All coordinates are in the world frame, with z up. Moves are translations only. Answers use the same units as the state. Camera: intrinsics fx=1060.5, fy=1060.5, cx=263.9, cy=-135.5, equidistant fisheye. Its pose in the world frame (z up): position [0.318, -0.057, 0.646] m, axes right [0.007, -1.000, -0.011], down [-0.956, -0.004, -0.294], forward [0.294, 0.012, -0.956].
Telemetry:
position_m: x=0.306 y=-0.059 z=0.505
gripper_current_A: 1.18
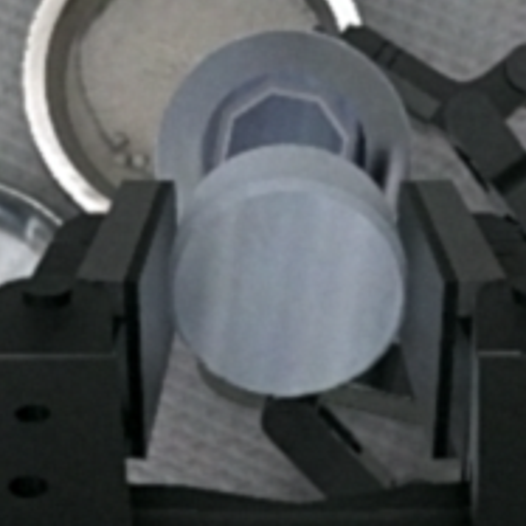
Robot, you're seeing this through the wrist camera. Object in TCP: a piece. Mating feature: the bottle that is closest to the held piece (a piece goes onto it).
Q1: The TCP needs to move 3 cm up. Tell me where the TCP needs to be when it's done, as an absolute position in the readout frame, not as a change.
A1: x=0.306 y=-0.059 z=0.535

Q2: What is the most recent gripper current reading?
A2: 1.18 A
